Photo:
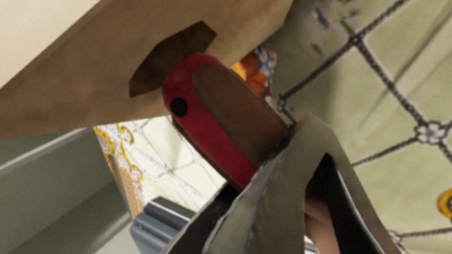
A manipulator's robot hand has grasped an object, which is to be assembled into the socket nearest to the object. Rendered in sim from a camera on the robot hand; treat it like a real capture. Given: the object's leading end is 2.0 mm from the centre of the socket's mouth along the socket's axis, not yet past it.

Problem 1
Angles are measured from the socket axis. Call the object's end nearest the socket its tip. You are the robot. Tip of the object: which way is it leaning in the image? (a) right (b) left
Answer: b

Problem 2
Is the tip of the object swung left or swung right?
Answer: It's swung left.

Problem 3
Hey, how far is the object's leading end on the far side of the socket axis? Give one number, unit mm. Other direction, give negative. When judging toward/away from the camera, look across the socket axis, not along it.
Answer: 5.1

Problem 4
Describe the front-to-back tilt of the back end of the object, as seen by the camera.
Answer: Leaning toward the camera

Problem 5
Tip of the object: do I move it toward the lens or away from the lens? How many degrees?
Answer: Toward the lens, 2°
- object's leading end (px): [179, 70]
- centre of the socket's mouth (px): [172, 61]
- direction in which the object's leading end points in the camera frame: [-0.69, -0.72, -0.08]
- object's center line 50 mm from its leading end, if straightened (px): [268, 184]
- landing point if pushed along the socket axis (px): [175, 65]
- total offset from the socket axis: 5.1 mm
